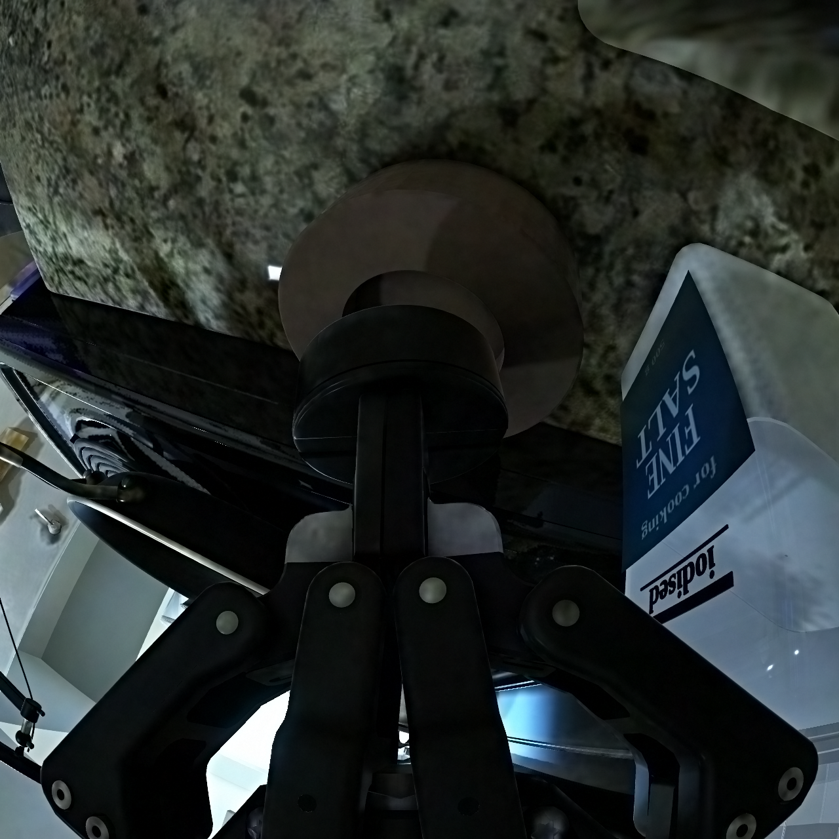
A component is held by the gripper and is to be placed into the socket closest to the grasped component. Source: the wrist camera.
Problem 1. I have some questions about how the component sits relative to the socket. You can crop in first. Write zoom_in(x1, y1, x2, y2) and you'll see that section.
zoom_in(230, 170, 570, 510)
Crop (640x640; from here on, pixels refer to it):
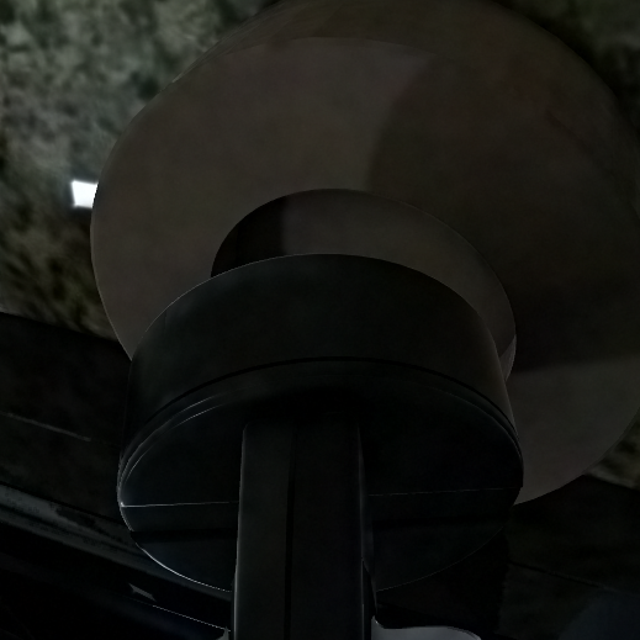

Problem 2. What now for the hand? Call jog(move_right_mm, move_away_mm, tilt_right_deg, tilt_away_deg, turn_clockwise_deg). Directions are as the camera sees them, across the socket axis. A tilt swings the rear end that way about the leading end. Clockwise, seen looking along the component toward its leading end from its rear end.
jog(2.4, 7.1, -21, 0, 0)
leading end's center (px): [314, 390]
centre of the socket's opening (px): [357, 328]
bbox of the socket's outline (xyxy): [209, 188, 516, 438]
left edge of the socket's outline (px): [211, 267]
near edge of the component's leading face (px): [371, 253]
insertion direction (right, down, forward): [0.26, -0.74, 0.62]
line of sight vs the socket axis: 42°
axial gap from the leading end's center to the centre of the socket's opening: 24 mm
